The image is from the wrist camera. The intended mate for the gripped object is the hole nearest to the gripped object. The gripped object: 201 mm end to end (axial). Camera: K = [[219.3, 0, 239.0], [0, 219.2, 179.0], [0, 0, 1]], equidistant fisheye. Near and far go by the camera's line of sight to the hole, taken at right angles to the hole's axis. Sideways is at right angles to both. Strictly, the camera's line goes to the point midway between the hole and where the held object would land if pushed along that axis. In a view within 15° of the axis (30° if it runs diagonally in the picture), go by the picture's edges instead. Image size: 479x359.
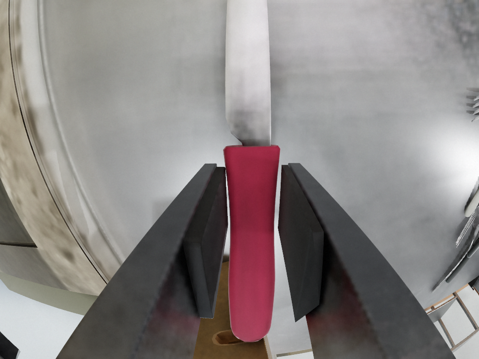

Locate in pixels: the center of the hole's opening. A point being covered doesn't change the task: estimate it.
(233, 336)
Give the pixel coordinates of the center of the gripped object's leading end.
(250, 338)
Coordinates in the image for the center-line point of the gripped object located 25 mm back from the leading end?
(251, 311)
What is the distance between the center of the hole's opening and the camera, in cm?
13.6 cm
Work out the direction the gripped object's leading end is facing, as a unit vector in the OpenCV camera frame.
[0.02, 0.96, 0.28]
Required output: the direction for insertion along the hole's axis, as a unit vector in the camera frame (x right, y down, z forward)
[0.27, 0.87, 0.41]
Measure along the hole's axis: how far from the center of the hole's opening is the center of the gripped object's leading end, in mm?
3.5 mm
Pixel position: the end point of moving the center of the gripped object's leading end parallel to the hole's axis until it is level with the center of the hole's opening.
(252, 340)
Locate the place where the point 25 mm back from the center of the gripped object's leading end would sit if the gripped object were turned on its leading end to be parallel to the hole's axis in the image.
(237, 319)
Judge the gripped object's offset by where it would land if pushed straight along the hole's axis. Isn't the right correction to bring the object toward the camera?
No
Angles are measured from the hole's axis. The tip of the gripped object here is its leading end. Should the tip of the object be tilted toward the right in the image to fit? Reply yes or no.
yes
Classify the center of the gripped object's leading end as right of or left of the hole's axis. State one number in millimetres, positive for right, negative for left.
7.1
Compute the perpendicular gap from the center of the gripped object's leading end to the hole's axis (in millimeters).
11.5
